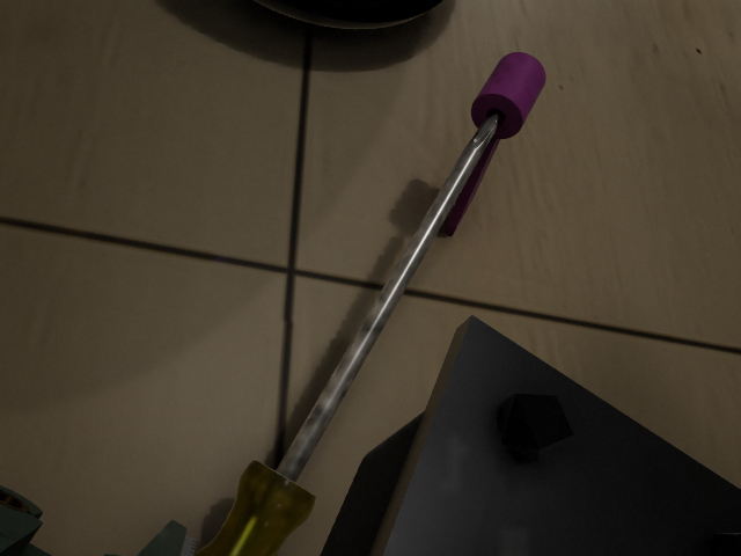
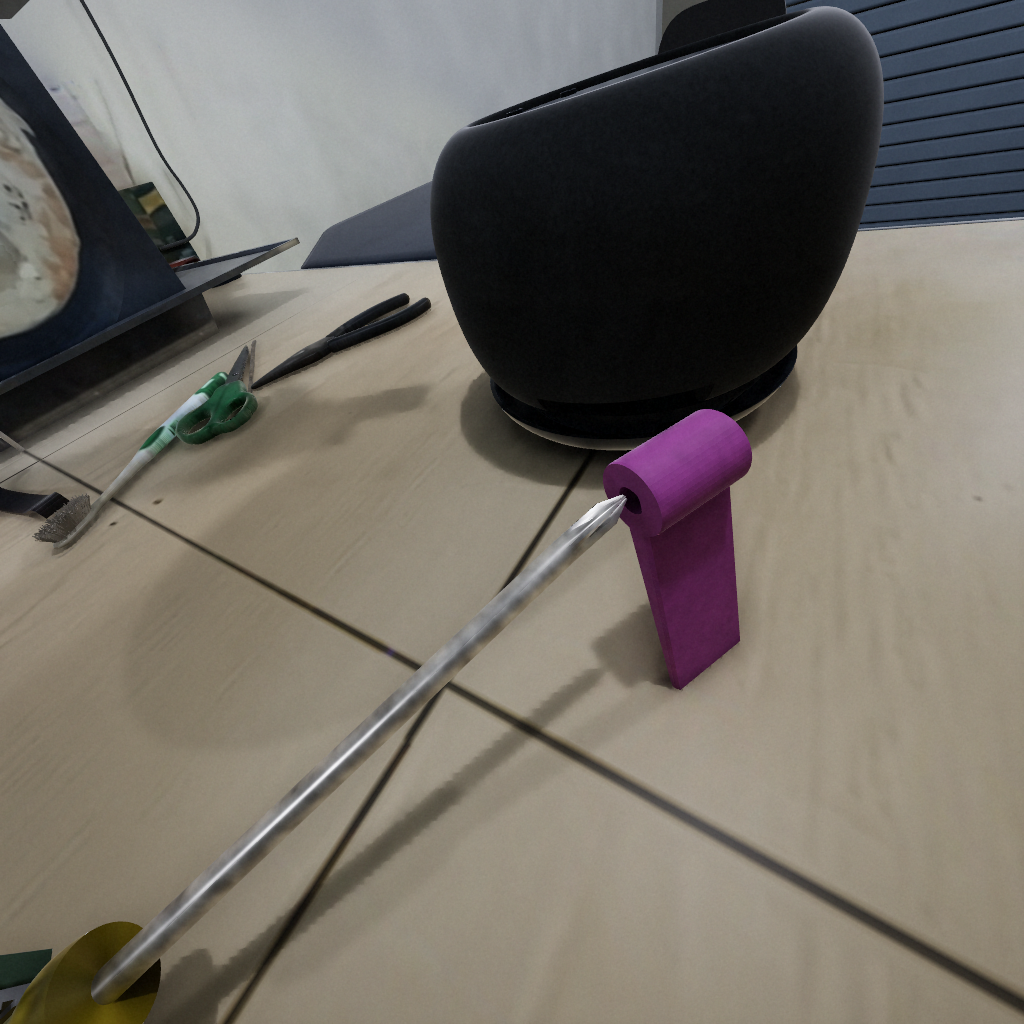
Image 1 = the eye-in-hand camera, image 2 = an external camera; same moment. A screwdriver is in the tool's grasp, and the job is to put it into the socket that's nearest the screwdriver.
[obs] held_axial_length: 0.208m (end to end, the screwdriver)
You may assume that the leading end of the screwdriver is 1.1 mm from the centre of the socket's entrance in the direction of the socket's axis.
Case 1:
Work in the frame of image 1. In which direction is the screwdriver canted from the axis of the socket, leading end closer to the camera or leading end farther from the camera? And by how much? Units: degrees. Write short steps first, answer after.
If it were straight, the screwdriver would be seen about 40° from end-on
It's seen about 54° from end-on
Its rear end leans 54 - 40 = 14° farther from the camera, so its leading end points closer to the camera
Answer: closer, 14 degrees
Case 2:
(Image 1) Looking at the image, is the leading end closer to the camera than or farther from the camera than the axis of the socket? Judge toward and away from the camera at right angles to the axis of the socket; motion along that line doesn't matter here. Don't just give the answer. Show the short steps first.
Image 1: leading end at (496, 115), socket at (496, 117)
Image 2: leading end at (624, 496), socket at (630, 500)
Let g be the gap along the axis, d the offset away from image 1's camera, and s the offset to the right in image 1
s ≈ -0.2 mm
In image 1 it looks -0.5 mm out along the axis: 0.64 g + 0.77 d = -0.5
In image 2 it looks 0.5 mm out along the axis: 0.88 g + 0.34 d - 0.33 s = 0.5
Solving: g = 1.1 mm, d = -1.6 mm
Answer: closer
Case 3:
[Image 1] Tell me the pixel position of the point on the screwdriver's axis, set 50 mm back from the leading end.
(422, 242)
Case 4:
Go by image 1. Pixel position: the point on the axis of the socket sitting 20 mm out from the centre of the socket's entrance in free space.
(473, 155)
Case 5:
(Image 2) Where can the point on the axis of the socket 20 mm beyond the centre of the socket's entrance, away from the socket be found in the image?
(550, 552)
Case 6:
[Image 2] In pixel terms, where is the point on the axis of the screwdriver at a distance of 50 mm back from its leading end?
(436, 674)
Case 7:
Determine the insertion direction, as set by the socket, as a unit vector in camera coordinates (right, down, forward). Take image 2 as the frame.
[0.83, -0.50, 0.25]
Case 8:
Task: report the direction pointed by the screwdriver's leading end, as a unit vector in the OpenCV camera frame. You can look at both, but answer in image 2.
[0.73, -0.67, 0.09]
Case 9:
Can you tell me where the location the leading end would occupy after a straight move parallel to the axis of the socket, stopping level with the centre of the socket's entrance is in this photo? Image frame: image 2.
(628, 494)
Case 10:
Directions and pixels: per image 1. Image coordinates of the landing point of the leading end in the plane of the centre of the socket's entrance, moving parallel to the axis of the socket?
(497, 113)
